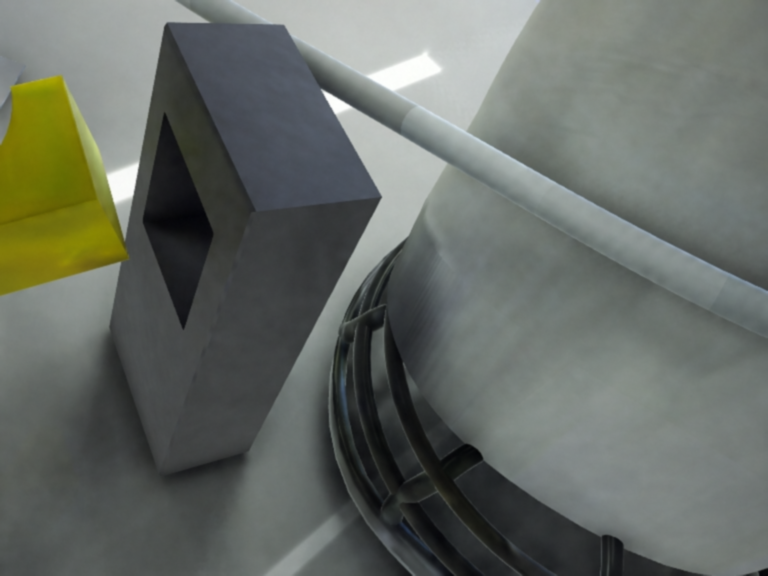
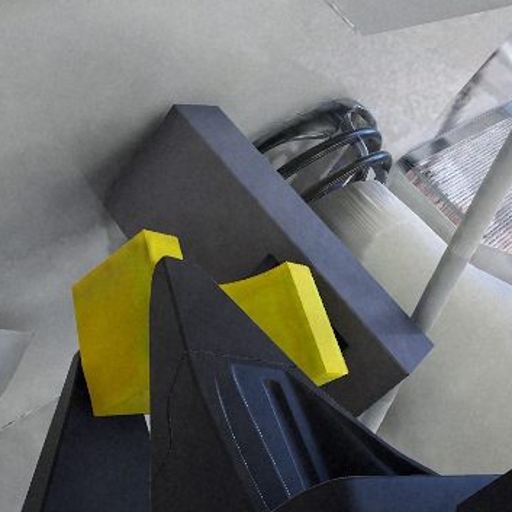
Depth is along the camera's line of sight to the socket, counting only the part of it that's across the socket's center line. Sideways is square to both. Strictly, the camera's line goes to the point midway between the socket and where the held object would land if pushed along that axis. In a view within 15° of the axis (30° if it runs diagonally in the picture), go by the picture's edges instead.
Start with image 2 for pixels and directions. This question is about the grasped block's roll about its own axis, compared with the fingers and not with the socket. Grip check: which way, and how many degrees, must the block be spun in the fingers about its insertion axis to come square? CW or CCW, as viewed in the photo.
CCW 10°
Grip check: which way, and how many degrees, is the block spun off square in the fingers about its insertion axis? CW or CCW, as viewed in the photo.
CW 10°
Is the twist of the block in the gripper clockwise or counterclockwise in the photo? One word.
clockwise
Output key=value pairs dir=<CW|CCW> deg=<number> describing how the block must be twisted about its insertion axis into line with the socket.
dir=CCW deg=11
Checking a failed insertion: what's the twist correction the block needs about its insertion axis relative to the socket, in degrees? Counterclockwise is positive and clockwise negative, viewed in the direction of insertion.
11°
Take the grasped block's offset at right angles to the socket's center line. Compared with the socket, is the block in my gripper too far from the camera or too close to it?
It's too close to the camera.
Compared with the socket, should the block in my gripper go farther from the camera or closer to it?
It should go farther from the camera.
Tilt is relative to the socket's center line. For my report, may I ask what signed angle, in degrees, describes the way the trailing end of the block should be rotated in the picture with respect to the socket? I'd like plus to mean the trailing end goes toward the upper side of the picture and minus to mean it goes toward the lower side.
-21°
